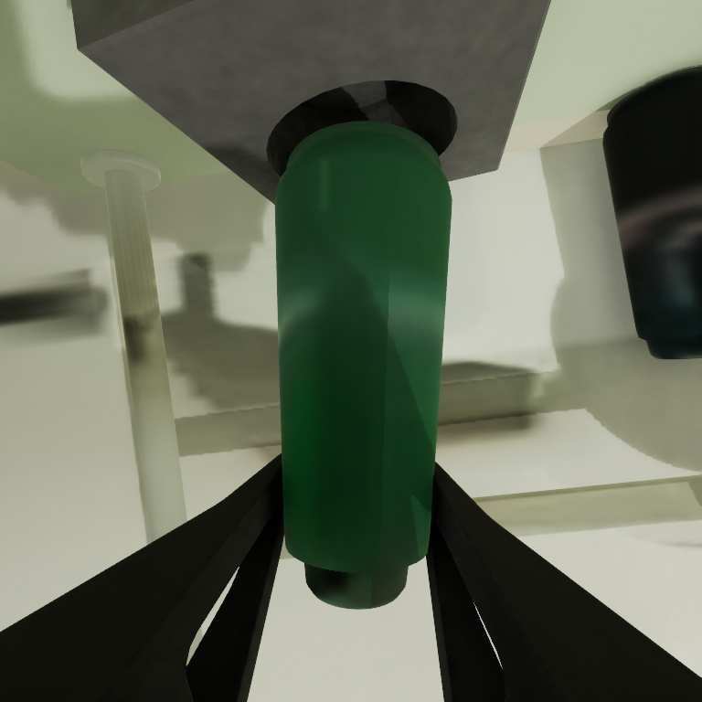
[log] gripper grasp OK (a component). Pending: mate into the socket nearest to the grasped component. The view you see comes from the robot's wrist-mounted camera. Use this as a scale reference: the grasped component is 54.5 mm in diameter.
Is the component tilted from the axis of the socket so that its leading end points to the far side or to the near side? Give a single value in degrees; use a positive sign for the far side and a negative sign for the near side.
10
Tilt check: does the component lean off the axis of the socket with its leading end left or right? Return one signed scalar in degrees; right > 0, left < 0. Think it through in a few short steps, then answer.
Leading end at (363,179)
50 mm back along its center line: (360,331)
If it were straight, that would be at (383,333)
The difference has a component of 21.9 px left
At about 3.22 px/mm, that's 21.9 / 3.22 = 6.8 mm
Its back end leans asin(6.8 / 50) = 8° that way, so its leading end points right
Answer: 8
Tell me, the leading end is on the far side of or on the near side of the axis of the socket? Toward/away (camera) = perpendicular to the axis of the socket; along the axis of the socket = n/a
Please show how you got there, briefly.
Leading end at (363,179), socket at (361,149)
Gap along the axis ≈ 5.4 mm
Pushed straight in, it lands at (361,162)
Its miss has a component of 12.7 px to the far side
Scale that way ≈ 1.66 px/mm
Offset = 12.7 / 1.66 = 7.7 mm
Answer: Far side
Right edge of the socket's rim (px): (456,132)
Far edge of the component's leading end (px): (367,218)
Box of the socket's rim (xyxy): [267, 80, 456, 191]
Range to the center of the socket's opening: 12.7 cm
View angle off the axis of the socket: 62 deg
